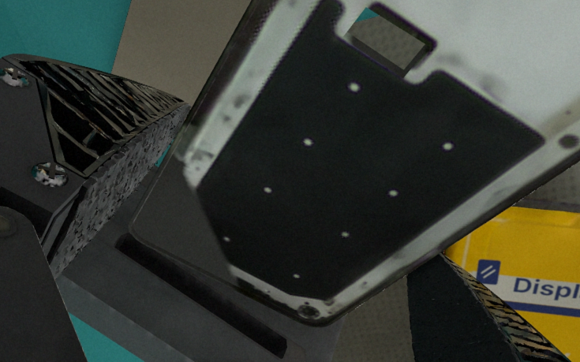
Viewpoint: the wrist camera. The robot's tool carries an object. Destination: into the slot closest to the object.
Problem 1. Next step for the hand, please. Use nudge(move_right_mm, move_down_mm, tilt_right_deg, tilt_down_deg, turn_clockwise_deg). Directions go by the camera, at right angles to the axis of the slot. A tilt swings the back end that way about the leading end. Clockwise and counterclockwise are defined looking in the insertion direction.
nudge(3.6, -8.5, -1, 1, 9)
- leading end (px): [226, 280]
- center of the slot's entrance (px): [203, 295]
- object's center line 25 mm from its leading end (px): [258, 247]
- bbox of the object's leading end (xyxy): [133, 233, 310, 326]
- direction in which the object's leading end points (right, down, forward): [-0.48, 0.56, 0.68]
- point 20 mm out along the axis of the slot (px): [223, 275]
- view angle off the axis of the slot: 30 deg
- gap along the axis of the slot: 32.8 mm
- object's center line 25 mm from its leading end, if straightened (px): [257, 248]
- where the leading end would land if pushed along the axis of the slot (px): [193, 313]
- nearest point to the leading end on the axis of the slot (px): [237, 260]
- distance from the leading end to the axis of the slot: 9.3 mm
